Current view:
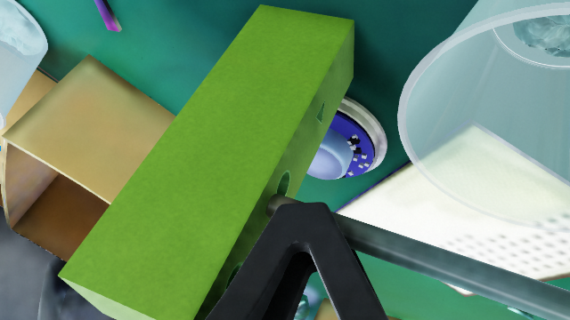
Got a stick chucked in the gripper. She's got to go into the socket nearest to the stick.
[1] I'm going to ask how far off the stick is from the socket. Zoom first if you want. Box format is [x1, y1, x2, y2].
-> [200, 140, 330, 270]
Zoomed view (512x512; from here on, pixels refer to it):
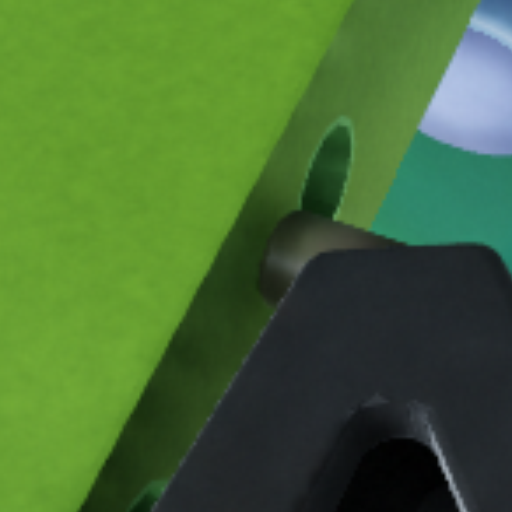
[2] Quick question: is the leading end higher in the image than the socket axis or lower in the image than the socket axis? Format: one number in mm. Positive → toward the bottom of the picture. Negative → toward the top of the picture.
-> 6.7
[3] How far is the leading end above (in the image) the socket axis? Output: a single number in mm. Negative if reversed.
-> -6.7
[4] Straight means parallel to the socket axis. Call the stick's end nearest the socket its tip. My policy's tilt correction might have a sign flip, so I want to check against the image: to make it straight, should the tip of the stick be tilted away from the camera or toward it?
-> The tip should be tilted toward the camera.
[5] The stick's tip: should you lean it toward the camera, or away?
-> toward
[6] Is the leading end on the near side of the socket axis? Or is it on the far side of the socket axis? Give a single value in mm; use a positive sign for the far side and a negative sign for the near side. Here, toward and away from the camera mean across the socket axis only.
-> -9.6
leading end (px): [279, 256]
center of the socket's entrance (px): [325, 185]
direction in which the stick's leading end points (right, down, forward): [-0.87, -0.26, 0.42]
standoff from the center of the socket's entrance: 1.1 mm
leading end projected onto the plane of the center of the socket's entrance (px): [266, 251]
